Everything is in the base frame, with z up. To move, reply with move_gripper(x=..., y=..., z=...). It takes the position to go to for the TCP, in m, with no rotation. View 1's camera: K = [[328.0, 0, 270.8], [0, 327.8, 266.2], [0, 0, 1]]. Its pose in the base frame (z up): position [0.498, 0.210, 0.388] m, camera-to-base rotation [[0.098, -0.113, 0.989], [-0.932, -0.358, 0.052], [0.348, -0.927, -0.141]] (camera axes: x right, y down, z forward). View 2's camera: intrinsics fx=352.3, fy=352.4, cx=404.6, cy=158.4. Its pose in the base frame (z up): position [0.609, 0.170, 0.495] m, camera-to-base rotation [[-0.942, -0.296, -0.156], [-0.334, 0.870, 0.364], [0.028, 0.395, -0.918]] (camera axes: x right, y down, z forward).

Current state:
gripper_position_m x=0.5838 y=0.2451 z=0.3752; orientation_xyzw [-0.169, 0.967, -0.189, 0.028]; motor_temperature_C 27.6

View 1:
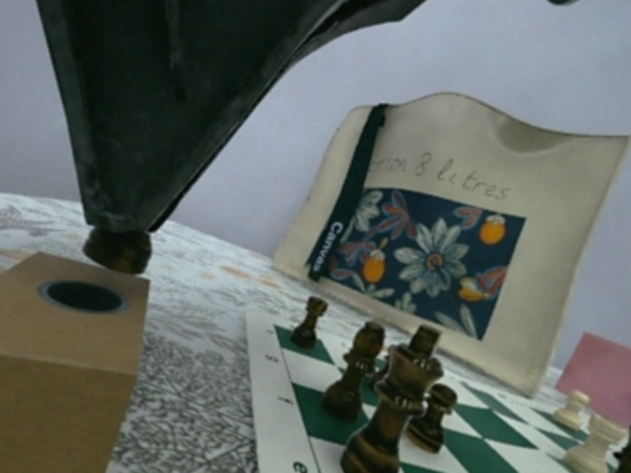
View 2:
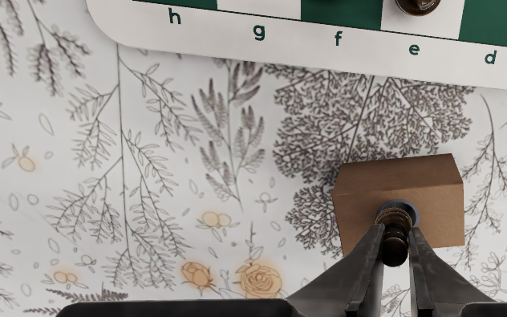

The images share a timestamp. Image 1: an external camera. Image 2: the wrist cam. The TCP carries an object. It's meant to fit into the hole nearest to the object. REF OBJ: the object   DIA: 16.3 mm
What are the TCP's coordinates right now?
x=0.5838 y=0.2451 z=0.3752
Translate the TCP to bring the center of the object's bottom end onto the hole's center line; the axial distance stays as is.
move_gripper(x=0.5808, y=0.2479, z=0.3752)
